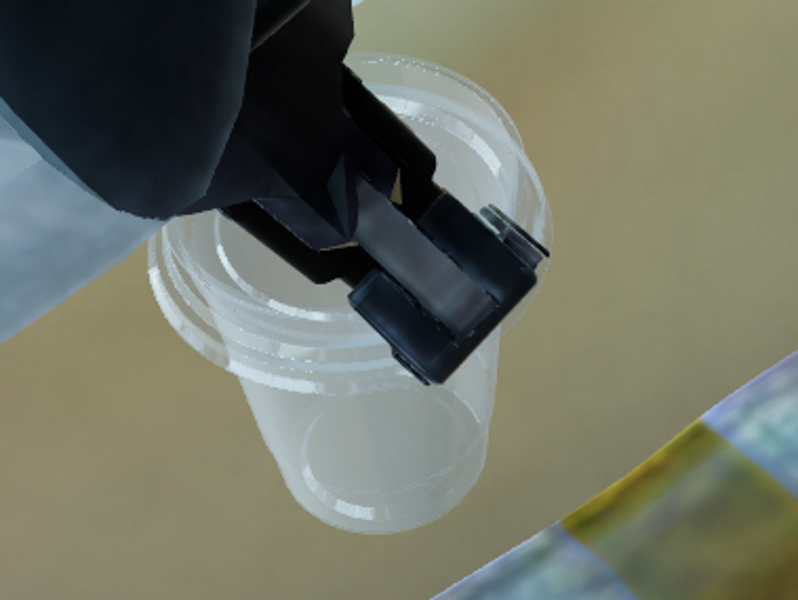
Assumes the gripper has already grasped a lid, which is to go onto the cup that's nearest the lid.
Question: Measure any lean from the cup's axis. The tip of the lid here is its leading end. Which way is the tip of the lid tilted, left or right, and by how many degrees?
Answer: Left, 2 degrees
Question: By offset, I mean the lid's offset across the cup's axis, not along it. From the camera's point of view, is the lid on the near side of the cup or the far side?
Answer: The near side.
